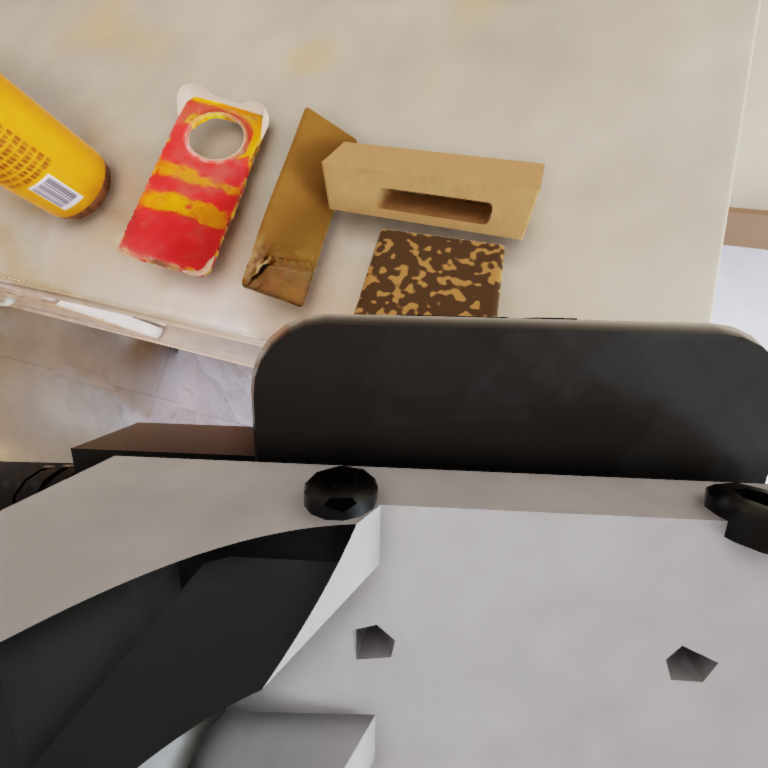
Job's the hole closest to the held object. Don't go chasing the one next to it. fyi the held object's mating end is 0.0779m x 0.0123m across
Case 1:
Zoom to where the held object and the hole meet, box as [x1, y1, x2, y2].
[370, 140, 680, 450]
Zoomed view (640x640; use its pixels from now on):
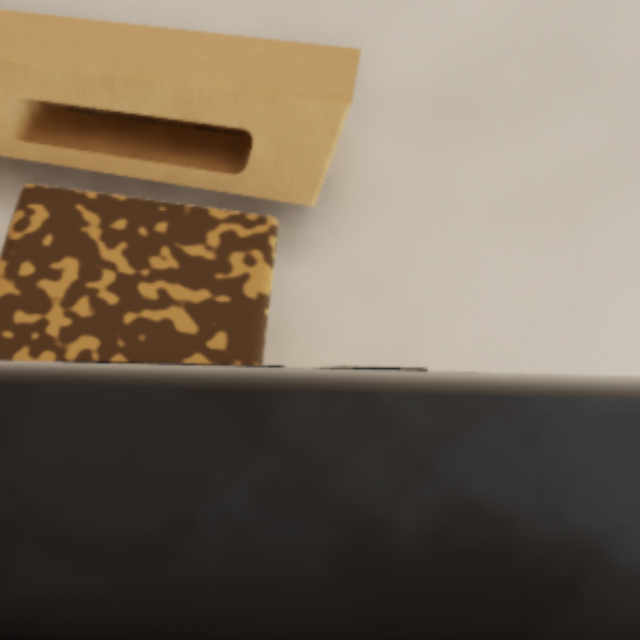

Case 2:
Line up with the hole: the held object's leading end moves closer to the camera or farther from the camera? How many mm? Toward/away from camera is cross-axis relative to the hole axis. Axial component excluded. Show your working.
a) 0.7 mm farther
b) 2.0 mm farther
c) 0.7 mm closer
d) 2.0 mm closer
Leading end at (146, 209), hole at (124, 135)
Gap along the axis ≈ 26.3 mm
Pushed straight in, it lands at (166, 166)
Its miss has a component of 6.2 px farther from the camera
Scale that way ≈ 3.13 px/mm
Offset = 6.2 / 3.13 = 2.0 mm
=> d

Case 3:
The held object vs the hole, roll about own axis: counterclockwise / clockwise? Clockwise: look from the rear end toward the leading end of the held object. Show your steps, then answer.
Across its leading end, its midline runs from (25, 192) to (274, 227)
Matched to the hole, that would run from (25, 197) to (276, 223)
So it's rolled about 3° clockwise
=> clockwise

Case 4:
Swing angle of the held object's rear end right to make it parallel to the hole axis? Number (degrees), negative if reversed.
-10

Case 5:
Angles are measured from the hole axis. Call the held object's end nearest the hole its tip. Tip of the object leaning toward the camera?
Yes

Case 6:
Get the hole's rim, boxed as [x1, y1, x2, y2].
[8, 96, 255, 176]

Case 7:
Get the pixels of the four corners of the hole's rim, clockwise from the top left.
(8, 96), (255, 130), (244, 176), (10, 139)

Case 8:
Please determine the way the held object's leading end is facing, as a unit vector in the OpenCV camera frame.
[0.23, -0.91, 0.36]

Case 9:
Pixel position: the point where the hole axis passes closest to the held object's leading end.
(101, 177)

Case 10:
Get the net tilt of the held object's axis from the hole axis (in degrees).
14°
